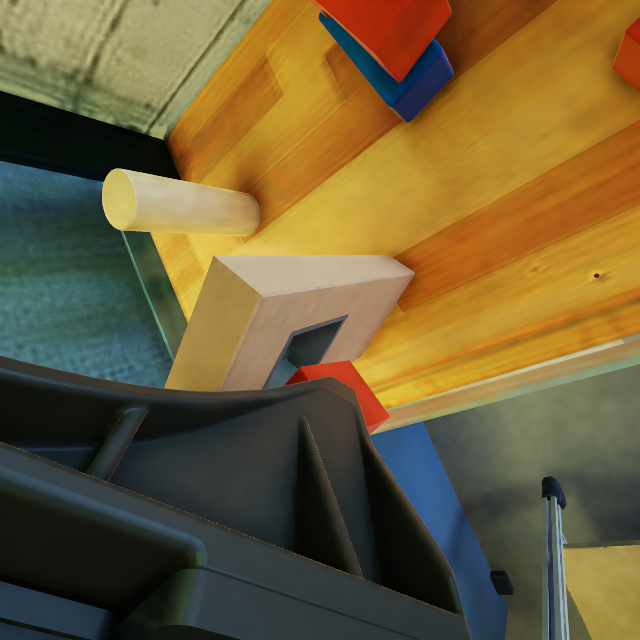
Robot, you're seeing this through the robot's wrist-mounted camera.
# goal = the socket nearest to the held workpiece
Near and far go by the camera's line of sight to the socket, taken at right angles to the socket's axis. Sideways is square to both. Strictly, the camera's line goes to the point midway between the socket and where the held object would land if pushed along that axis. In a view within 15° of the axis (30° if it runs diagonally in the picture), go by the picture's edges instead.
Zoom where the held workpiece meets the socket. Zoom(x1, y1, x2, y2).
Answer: zoom(190, 290, 370, 470)
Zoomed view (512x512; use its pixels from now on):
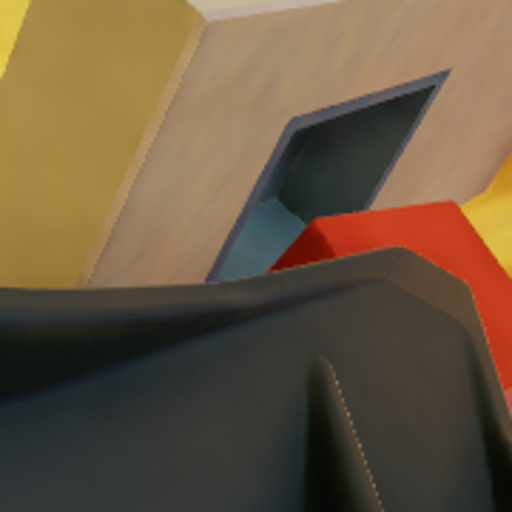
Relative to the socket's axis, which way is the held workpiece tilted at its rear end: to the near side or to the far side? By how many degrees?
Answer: Near side, 3.9°
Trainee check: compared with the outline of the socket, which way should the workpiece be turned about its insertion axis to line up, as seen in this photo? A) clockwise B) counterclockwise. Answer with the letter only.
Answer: B
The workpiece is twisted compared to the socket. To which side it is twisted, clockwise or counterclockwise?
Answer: Clockwise
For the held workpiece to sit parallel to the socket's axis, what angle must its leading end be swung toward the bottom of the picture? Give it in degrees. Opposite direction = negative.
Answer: 14.4
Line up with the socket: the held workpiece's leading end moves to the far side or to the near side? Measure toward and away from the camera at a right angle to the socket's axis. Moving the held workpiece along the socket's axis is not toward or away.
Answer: Near side
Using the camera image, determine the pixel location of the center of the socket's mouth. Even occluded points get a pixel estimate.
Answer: [319, 201]
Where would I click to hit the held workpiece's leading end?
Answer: [328, 271]
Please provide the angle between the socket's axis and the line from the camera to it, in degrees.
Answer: 72.1°
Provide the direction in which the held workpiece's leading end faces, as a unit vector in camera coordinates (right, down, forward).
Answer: [-0.54, -0.73, 0.42]
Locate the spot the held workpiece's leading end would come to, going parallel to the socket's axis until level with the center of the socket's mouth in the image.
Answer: [298, 244]
